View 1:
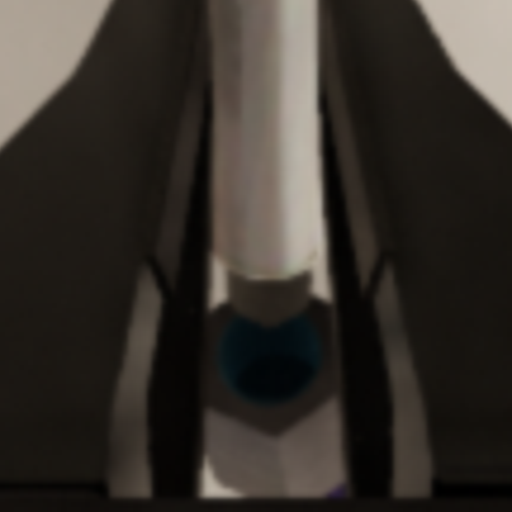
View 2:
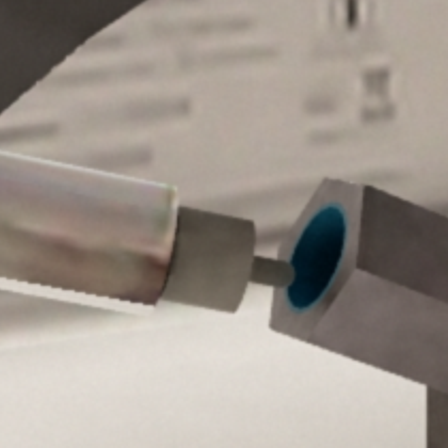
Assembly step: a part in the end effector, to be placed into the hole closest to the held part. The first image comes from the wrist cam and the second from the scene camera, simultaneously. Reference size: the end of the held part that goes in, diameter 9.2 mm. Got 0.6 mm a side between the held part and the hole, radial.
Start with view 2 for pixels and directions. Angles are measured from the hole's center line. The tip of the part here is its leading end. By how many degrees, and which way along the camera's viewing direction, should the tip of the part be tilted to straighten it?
11.3° away from the camera

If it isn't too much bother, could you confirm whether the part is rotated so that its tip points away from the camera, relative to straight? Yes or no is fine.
No

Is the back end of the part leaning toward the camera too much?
No

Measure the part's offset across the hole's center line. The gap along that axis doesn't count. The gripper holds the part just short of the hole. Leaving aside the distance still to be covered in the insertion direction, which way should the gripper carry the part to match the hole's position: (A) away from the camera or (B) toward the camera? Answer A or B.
B

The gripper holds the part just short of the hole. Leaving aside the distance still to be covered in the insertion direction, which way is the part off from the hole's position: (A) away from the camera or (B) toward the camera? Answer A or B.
A

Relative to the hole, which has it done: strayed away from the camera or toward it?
away

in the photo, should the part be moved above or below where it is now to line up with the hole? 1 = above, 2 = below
1

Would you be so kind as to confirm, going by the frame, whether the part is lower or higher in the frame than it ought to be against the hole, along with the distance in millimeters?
Lower, 2.5 mm

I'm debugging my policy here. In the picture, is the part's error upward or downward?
Downward

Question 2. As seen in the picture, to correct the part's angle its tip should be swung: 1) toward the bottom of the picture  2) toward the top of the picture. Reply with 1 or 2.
1
